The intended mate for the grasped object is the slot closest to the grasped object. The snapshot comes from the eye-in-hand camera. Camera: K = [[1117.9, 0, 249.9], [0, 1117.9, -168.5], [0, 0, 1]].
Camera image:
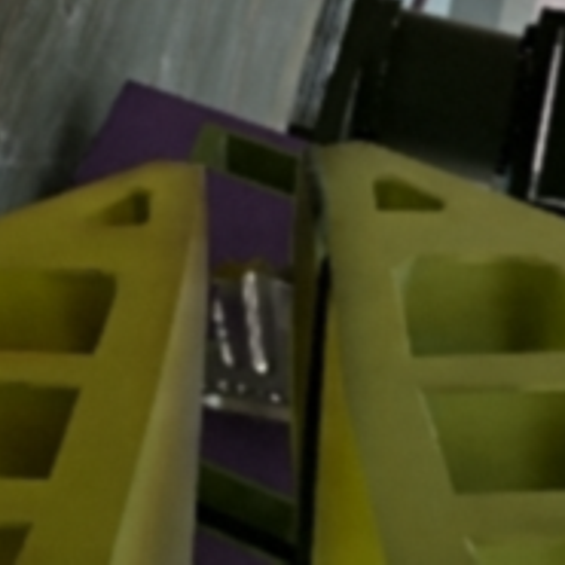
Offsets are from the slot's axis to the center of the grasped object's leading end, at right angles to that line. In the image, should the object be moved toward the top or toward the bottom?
Bottom

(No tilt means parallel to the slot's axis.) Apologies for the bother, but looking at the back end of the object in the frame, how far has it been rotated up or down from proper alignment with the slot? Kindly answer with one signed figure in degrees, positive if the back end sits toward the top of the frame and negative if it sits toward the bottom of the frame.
-4°

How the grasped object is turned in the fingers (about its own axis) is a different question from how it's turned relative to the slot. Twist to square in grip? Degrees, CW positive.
-10°

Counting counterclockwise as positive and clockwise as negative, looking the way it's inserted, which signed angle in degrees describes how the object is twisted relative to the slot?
12°

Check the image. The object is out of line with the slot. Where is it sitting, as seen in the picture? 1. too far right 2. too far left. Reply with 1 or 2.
1
